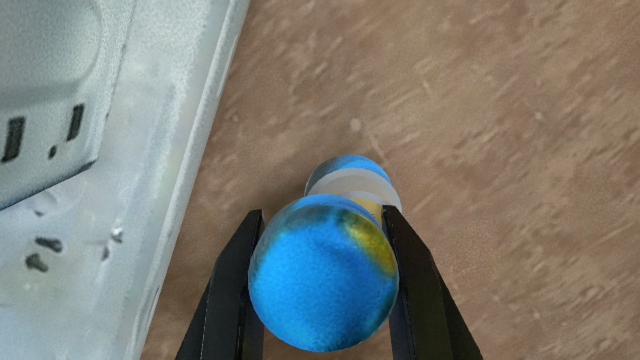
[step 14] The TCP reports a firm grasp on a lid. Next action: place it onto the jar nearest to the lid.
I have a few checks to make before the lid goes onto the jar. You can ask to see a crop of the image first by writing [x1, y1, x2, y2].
[180, 120, 420, 360]
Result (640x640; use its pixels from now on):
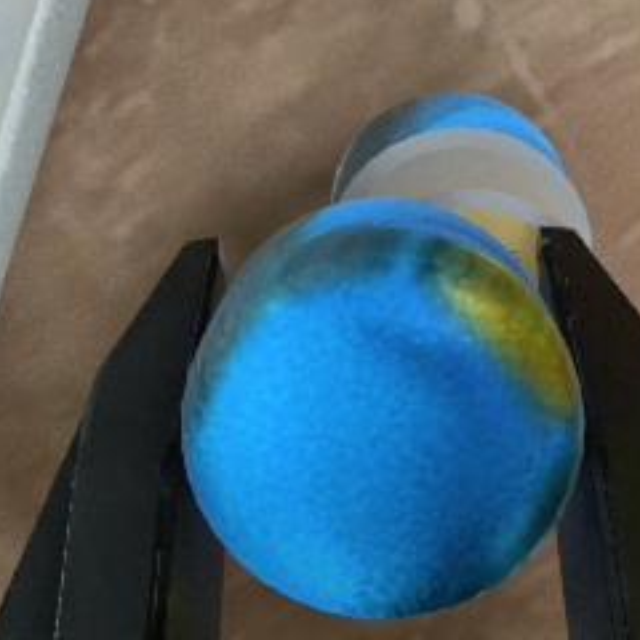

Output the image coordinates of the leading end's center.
(382,366)

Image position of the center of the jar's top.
(469,311)

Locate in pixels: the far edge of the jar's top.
(479,427)

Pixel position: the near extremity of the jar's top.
(458,188)

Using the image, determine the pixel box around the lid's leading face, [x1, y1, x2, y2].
[210, 195, 555, 529]

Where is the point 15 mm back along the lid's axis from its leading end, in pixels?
(382,423)

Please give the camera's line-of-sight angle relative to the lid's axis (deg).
18°

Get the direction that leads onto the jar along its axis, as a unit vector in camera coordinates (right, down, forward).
[0.00, -0.27, 0.96]

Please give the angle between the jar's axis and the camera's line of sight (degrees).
23°

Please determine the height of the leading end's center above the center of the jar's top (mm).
11.7 mm

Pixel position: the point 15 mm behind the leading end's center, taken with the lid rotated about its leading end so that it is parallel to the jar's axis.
(383,443)

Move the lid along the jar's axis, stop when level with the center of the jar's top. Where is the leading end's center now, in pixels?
(382,318)

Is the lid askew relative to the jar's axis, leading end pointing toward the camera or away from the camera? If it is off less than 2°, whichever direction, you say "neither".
away

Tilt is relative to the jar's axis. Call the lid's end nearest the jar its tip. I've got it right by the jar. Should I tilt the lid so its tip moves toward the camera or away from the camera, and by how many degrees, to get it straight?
Tip toward the camera, 7°

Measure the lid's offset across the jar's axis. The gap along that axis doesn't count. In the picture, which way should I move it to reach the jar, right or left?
right

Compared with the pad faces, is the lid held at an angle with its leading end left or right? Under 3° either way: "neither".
neither

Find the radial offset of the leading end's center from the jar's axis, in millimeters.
9.2 mm
